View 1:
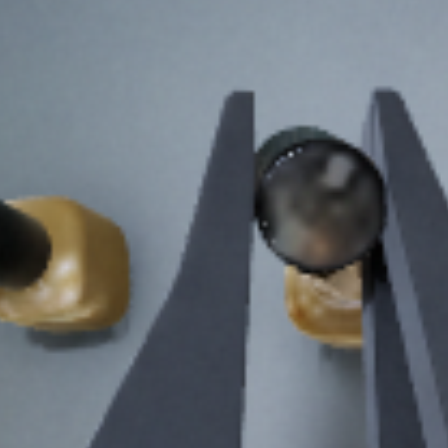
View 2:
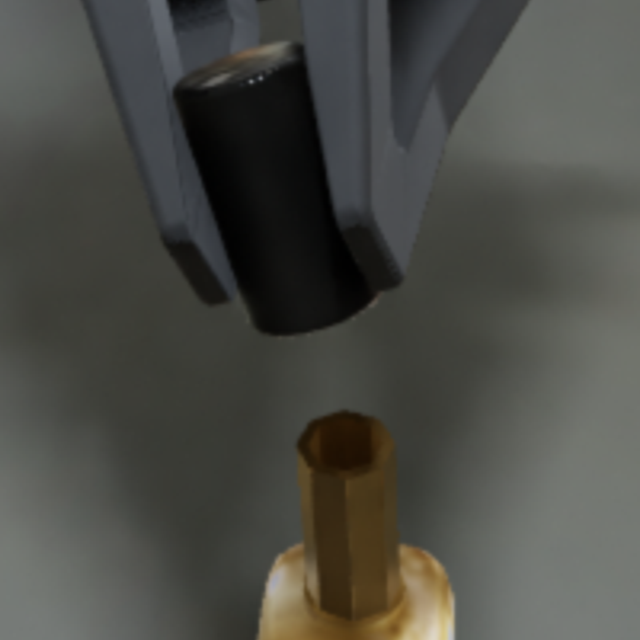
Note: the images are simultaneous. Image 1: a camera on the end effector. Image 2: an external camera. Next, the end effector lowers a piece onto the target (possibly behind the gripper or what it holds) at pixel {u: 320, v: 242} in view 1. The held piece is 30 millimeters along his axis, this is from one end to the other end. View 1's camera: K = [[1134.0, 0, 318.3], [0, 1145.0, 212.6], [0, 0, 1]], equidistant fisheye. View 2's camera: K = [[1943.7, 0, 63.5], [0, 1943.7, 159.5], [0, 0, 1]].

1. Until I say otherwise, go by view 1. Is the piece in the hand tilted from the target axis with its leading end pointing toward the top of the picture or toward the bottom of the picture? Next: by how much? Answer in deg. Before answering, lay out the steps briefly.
Leading end at x=302, y=181
20 mm back along its center line: x=315, y=197
If it were straight, that would be at x=272, y=145
The difference has a component of 50.5 px toward the bottom of the picture
At about 7.92 px/mm, that's 50.5 / 7.92 = 6.4 mm
Its tail end leans asin(6.4 / 20) = 19° that way, so its leading end points toward the top of the picture
Answer: up, 19°
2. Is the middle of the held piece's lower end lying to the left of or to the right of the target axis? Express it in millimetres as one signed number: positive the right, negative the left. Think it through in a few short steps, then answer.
Leading end at x=302, y=181, target at x=320, y=242
Gap along the axis ≈ 25.3 mm
Pushed straight on, it lands at x=332, y=216
Its miss has a component of 12.4 px to the right
Scale that way ≈ 6.07 px/mm
Offset = 12.4 / 6.07 = 2.0 mm
Answer: 2.0
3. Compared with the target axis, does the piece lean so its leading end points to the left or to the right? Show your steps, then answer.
Leading end at x=302, y=181
20 mm back along its center line: x=315, y=197
If it were straight, that would be at x=272, y=145
The difference has a component of 40.9 px to the right
At about 7.92 px/mm, that's 40.9 / 7.92 = 5.2 mm
Its tail end leans asin(5.2 / 20) = 15° that way, so its leading end points to the left
Answer: left
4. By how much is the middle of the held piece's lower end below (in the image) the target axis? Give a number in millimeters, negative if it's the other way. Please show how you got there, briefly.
Leading end at x=302, y=181, target at x=320, y=242
Gap along the axis ≈ 25.3 mm
Pushed straight on, it lands at x=332, y=216
Its miss has a component of 24.8 px toward the top of the picture
Scale that way ≈ 6.11 px/mm
Offset = 24.8 / 6.11 = 4.1 mm
Answer: -4.1
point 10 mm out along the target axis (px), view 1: x=308, y=230
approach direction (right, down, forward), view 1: [0.18, 0.20, 0.96]
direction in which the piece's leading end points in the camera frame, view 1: [-0.09, -0.12, 0.99]
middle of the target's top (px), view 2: x=345, y=444
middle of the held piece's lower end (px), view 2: x=318, y=308
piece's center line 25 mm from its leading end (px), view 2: x=250, y=103
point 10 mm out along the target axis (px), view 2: x=342, y=383
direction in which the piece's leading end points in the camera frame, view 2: [0.33, 0.92, 0.23]
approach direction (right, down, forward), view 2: [0.12, 0.81, 0.58]
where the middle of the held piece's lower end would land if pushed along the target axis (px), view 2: x=328, y=468
